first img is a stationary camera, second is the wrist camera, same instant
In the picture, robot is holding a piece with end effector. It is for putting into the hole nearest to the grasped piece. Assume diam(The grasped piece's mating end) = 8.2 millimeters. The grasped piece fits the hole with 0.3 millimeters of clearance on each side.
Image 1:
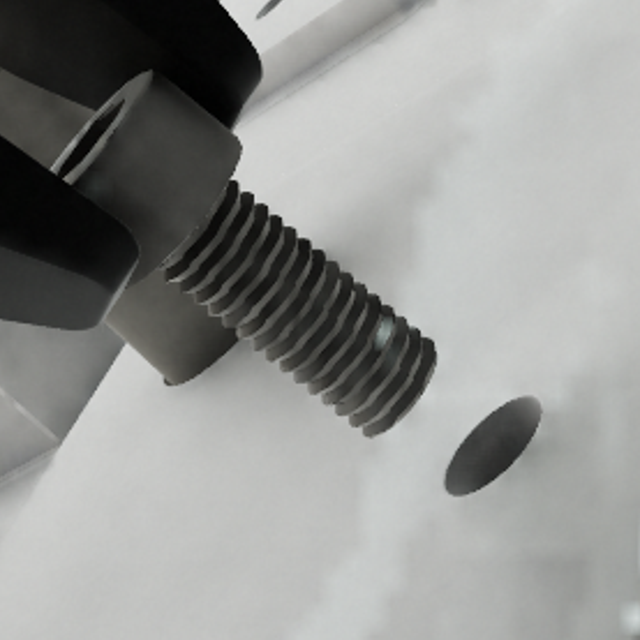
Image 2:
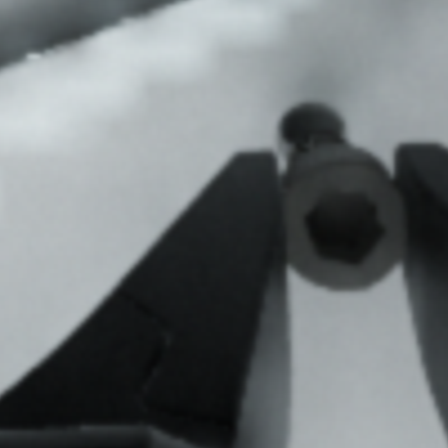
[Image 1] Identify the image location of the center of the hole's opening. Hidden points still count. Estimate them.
[492, 444]
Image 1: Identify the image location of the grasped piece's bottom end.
[402, 391]
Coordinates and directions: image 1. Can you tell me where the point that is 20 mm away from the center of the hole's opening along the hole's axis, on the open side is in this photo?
[299, 256]
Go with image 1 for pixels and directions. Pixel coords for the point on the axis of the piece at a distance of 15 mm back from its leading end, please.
[241, 262]
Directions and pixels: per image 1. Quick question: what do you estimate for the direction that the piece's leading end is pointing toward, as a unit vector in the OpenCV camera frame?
[0.71, 0.63, 0.33]
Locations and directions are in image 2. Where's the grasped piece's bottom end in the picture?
[320, 162]
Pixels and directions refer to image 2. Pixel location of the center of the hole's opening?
[311, 137]
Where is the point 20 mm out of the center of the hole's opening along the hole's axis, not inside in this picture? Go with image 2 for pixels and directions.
[311, 162]
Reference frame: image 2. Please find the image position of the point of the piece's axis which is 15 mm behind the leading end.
[331, 192]
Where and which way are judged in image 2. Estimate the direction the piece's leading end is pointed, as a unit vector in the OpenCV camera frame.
[0.03, -0.03, 1.00]
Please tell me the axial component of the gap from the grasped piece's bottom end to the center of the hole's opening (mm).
7.2 mm
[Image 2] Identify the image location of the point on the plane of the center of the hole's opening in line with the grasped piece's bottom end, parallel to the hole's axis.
[319, 153]
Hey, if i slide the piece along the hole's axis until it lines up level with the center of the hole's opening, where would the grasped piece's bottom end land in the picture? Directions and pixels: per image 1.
[469, 456]
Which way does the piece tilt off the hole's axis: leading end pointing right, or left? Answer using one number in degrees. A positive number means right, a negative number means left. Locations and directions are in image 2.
-4.3
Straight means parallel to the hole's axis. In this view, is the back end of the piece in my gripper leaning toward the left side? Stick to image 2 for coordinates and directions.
No
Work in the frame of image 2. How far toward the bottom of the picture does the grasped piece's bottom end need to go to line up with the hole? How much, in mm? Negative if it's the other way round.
-2.0
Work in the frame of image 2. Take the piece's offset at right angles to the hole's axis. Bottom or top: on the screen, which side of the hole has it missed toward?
bottom
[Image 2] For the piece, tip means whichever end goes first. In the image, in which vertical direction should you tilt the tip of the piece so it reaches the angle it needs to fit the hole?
Down
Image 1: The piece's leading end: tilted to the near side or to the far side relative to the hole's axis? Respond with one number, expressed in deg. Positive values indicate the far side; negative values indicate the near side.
-1.2
